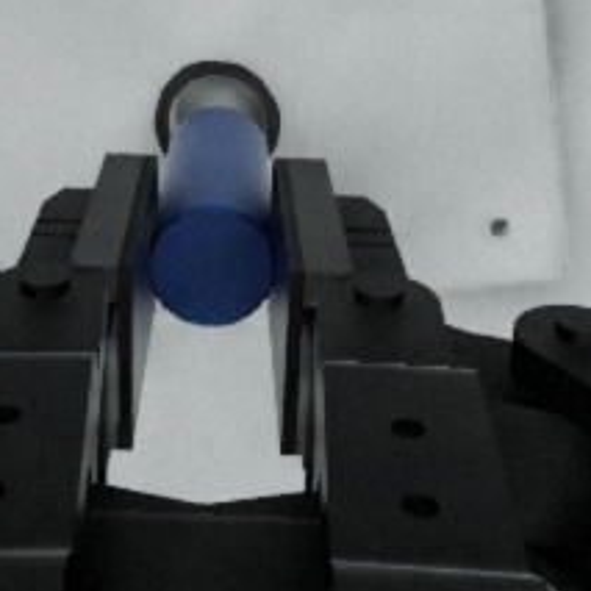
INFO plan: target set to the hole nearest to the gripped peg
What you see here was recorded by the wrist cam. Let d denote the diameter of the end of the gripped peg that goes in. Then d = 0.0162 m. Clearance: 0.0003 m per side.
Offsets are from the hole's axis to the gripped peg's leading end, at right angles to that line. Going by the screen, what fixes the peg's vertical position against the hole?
Bring it higher
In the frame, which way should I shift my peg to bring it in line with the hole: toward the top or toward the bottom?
top
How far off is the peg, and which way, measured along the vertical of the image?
2.4 mm toward the bottom
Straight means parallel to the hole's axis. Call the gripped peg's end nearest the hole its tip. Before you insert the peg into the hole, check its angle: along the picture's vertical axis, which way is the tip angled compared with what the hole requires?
Up
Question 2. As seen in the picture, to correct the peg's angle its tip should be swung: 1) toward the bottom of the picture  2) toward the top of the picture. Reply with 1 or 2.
1
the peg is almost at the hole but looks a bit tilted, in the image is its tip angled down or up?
its tip is angled up.
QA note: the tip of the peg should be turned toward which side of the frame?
Right
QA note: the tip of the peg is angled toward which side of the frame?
Left
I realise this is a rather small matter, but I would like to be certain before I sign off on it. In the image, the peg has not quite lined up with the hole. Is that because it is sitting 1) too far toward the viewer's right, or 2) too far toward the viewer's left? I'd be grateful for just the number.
1
